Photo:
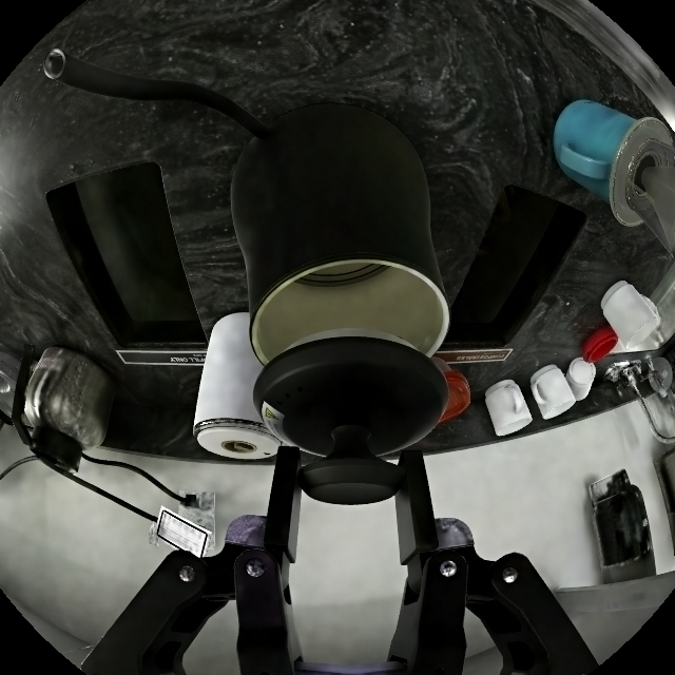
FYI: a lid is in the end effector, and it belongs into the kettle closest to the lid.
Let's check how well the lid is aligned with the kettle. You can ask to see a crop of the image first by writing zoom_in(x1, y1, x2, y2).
zoom_in(130, 160, 480, 510)
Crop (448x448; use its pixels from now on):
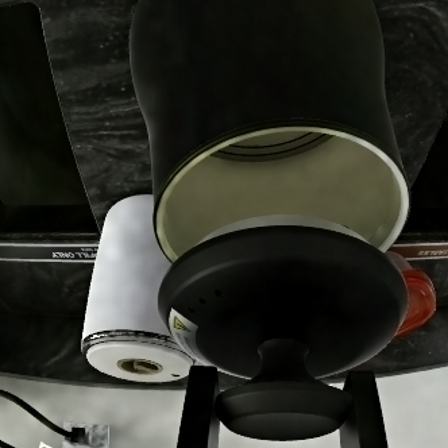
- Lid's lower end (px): [282, 290]
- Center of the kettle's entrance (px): [285, 233]
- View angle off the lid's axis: 53 degrees
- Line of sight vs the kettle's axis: 52 degrees
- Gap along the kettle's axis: 9.1 mm
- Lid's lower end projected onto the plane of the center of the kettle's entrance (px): [280, 268]

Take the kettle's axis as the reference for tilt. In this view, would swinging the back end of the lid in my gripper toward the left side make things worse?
Yes

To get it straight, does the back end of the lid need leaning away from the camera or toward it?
Away from the camera

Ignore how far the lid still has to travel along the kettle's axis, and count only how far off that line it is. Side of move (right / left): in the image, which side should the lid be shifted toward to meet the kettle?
Right

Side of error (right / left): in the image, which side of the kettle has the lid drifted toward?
Left

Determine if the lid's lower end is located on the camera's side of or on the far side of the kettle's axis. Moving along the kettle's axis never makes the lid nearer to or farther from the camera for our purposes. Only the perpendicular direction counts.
Far side

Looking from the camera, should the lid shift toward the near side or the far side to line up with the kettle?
Near side
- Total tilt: 9 degrees
